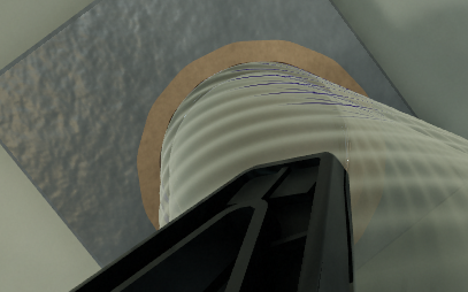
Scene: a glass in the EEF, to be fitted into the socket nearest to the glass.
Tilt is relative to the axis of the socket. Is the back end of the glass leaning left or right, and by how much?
Right, 7°
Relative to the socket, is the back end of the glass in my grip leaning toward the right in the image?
Yes
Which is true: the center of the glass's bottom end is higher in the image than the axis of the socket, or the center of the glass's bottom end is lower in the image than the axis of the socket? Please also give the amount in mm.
higher, 3.8 mm
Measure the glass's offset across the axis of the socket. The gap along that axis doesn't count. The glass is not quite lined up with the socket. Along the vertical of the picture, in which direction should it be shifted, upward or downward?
Downward
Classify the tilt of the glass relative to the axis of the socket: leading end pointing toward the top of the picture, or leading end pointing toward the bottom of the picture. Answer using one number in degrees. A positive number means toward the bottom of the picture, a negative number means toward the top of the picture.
-9
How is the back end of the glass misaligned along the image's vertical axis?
Tilted down
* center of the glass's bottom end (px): [258, 155]
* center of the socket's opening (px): [264, 164]
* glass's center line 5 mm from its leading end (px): [262, 161]
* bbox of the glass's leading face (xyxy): [160, 60, 350, 244]
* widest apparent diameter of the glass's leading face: 194 px
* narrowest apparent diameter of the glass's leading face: 178 px
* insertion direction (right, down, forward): [-0.11, -0.04, 0.99]
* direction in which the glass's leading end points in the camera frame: [-0.23, -0.20, 0.95]
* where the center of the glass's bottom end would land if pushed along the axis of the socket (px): [256, 152]
